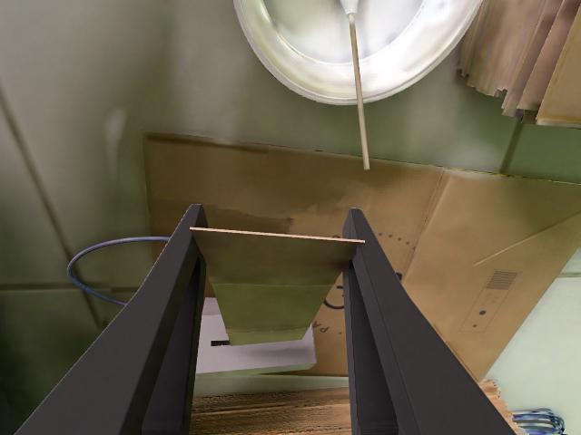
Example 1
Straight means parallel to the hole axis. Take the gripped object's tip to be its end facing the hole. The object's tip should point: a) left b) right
a

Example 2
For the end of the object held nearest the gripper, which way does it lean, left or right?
left

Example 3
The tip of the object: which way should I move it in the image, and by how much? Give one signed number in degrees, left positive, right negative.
4°

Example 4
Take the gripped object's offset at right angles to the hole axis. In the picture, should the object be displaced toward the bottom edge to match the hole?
No

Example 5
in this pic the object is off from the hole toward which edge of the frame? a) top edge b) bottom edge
b

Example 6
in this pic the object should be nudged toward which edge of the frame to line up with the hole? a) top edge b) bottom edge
a

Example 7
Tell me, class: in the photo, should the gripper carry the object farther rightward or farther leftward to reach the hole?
It should carry it farther leftward.

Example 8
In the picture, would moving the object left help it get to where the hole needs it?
Yes
